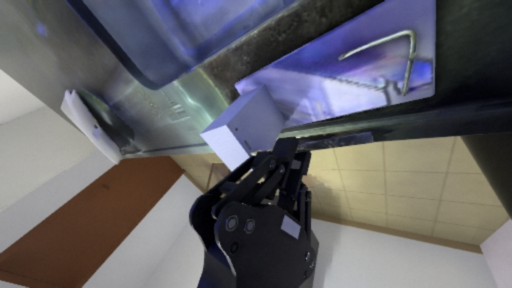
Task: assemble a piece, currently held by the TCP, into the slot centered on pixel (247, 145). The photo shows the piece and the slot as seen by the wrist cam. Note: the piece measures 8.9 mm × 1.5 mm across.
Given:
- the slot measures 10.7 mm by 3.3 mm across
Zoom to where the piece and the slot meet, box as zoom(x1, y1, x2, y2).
zoom(200, 120, 300, 220)
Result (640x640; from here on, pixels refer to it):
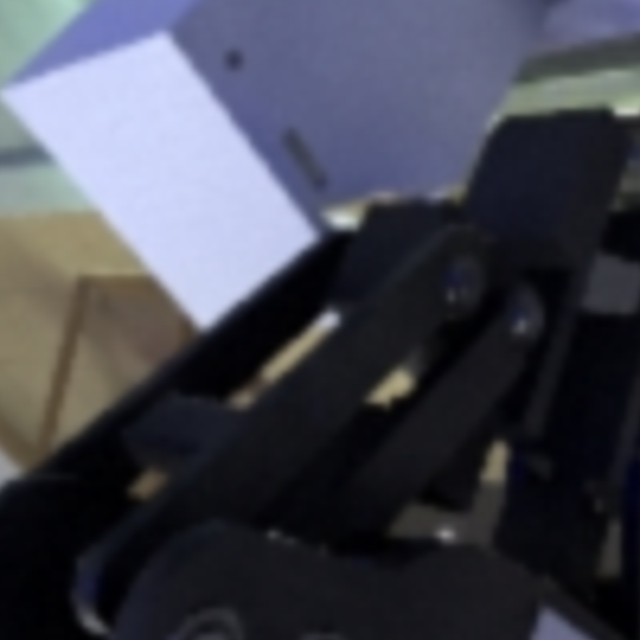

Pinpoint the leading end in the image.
(338, 224)

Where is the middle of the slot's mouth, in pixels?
(305, 160)

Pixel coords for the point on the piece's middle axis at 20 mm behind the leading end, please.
(446, 208)

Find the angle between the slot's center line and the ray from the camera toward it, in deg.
47

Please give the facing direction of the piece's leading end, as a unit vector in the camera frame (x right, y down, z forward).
[-0.74, 0.15, 0.65]

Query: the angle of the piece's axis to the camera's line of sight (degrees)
48

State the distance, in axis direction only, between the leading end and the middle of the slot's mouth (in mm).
1.1

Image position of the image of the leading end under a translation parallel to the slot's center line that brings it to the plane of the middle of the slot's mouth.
(332, 225)

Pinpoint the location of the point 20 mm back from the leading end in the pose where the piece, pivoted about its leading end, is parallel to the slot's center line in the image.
(446, 210)

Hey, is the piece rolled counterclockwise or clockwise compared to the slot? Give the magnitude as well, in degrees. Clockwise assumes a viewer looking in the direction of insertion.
Unclear from this view: probably between 6 deg counterclockwise and 42 deg counterclockwise. I'd look again from closer, or from another side.

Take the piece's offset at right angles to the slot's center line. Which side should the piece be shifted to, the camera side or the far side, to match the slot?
The camera side, 3.5 mm.

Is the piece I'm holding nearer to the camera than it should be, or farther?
It's farther than it should be.

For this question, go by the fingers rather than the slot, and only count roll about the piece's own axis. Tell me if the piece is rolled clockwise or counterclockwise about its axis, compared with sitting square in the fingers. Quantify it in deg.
Hard to tell from this view: somewhere between 25 deg clockwise and 11 deg counterclockwise. I'd look again from closer, or from another side.

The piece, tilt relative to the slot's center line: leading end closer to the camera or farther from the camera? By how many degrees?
0 deg

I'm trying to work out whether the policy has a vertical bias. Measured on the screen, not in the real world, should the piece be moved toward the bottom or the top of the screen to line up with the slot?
Top

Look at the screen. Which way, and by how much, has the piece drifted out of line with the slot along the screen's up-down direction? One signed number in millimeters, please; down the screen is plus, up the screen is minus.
+10.0 mm
